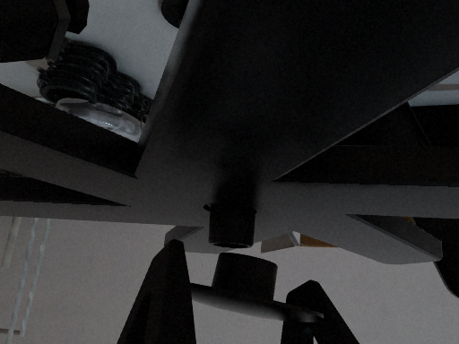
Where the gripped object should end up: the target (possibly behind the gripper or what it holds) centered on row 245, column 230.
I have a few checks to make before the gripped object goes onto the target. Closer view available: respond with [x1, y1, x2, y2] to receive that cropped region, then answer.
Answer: [180, 184, 340, 344]
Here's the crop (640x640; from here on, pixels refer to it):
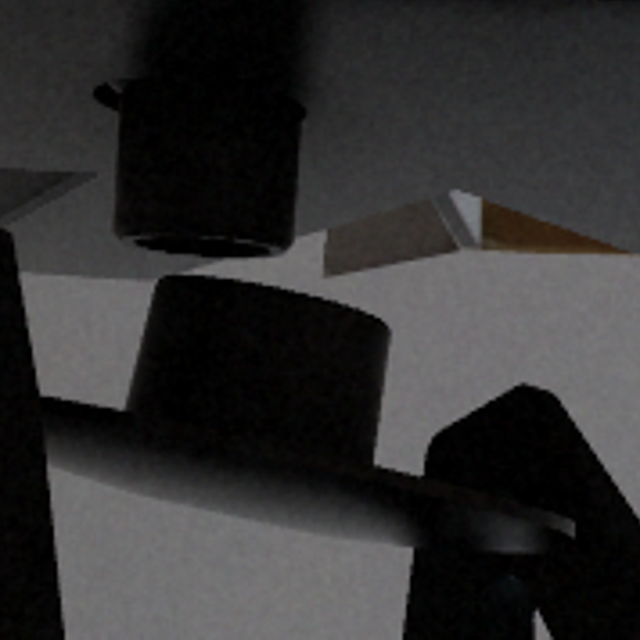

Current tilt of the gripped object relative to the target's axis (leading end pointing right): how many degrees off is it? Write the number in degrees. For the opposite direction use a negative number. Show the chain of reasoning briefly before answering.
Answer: Leading end at (273,303)
10 mm back along its center line: (249,430)
If it were straight, that would be at (265,432)
The difference has a component of 17.0 px left
At about 12.83 px/mm, that's 17.0 / 12.83 = 1.3 mm
Its rear end leans asin(1.3 / 10) = 7° that way, so its leading end points right
Answer: 7

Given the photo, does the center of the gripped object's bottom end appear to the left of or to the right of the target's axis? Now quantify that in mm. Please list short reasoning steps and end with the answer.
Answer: Leading end at (273,303), target at (201,247)
Gap along the axis ≈ 4.4 mm
Pushed straight on, it lands at (277,248)
Its miss has a component of 75.1 px right
Scale that way ≈ 12.25 px/mm
Offset = 75.1 / 12.25 = 6.1 mm
Answer: Right, 6.1 mm

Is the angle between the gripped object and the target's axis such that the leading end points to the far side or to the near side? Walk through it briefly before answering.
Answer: If it were straight, the gripped object would be seen about 85° from end-on
It's seen about 82° from end-on
Its rear end leans 85 - 82 = 3° to the near side, so its leading end points to the far side
Answer: Far side

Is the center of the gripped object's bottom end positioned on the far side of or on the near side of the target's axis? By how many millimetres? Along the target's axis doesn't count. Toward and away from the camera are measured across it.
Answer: Can't tell exactly from this view: probably between 8.0 mm to the near side and 2.0 mm to the far side. I'd look again from closer, or from another side.
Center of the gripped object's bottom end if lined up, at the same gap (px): (197,301)
